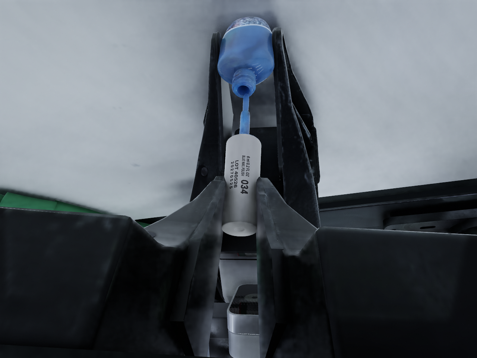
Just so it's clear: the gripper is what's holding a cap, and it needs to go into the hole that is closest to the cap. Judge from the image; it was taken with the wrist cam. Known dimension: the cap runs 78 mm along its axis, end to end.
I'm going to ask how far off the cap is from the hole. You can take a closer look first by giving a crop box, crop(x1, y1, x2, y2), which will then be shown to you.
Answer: crop(170, 60, 270, 160)
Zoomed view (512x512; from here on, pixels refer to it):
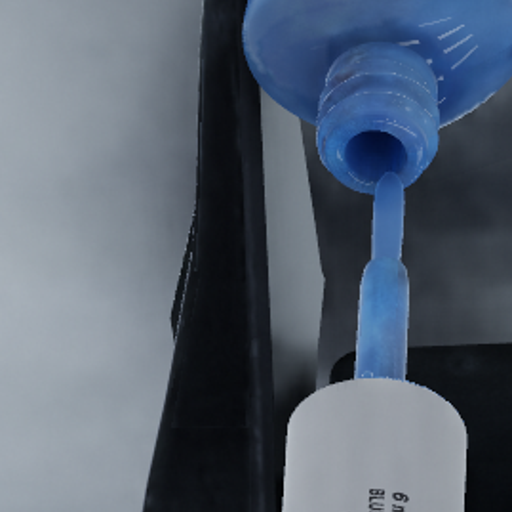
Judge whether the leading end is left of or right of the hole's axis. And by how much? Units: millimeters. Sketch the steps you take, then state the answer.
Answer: Leading end at [390, 176], hole at [375, 156]
Gap along the axis ≈ 0.2 mm
Pushed straight in, it lands at [390, 175]
Its miss has a component of 16.5 px right
Scale that way ≈ 9.67 px/mm
Offset = 16.5 / 9.67 = 1.7 mm
So: right, 1.7 mm
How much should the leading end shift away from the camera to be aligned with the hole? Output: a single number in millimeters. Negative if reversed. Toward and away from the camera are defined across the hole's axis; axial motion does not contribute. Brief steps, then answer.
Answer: Leading end at [390, 176], hole at [375, 156]
Gap along the axis ≈ 0.2 mm
Pushed straight in, it lands at [390, 175]
Its miss has a component of 17.7 px farther from the camera
Scale that way ≈ 7.52 px/mm
Offset = 17.7 / 7.52 = 2.4 mm
So: -2.4
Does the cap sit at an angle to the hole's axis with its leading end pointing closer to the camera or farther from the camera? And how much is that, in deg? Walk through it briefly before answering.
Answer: If it were straight, the cap would be seen about 42° from end-on
It's seen about 43° from end-on
Its rear end leans 43 - 42 = 1° farther from the camera, so its leading end points closer to the camera
So: closer, 1°
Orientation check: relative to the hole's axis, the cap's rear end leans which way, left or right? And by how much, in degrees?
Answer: right, 1°
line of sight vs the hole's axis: 41°
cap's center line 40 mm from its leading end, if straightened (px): [370, 480]
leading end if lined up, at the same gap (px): [375, 157]
